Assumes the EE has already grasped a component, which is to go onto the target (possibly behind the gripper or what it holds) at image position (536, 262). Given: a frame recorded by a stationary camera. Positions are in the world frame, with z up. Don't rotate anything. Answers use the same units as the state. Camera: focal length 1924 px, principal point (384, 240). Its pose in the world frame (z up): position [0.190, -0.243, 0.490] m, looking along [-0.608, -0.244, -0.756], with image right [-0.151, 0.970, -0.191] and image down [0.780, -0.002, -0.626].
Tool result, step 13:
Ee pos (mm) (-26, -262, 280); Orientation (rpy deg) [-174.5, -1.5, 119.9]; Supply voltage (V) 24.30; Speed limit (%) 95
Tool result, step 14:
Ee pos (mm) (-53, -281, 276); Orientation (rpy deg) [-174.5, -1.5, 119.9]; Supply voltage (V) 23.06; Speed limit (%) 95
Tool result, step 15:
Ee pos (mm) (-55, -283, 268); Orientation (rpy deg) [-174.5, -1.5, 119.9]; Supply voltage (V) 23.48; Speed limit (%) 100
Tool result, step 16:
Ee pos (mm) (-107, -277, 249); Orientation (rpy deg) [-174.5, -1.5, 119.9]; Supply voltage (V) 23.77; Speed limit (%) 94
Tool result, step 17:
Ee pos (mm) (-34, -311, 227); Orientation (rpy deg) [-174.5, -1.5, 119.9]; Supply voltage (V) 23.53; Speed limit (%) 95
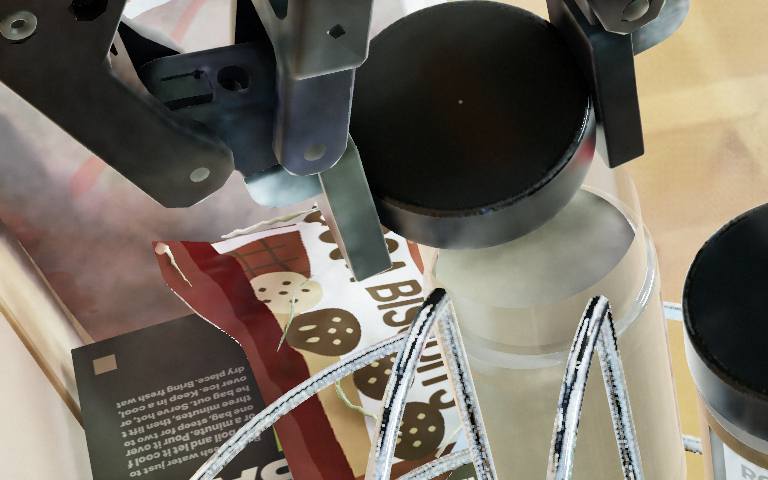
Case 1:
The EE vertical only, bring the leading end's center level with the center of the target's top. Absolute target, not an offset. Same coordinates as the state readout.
(-34, -311, 205)

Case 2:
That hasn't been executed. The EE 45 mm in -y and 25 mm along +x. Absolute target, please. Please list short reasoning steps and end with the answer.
Now at (-34, -311, 227)
Move by (25, -45, 0)
x: -34 + 25 = -9
y: -311 - 45 = -356
z: 227 + 0 = 227
So: (-9, -356, 227)

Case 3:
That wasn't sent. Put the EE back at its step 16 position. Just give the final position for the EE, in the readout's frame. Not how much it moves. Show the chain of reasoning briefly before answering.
Now at (-34, -311, 227)
Move by (-73, 34, 22)
x: -34 - 73 = -107
y: -311 + 34 = -277
z: 227 + 22 = 249
So: (-107, -277, 249)

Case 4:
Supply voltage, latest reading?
23.53 V
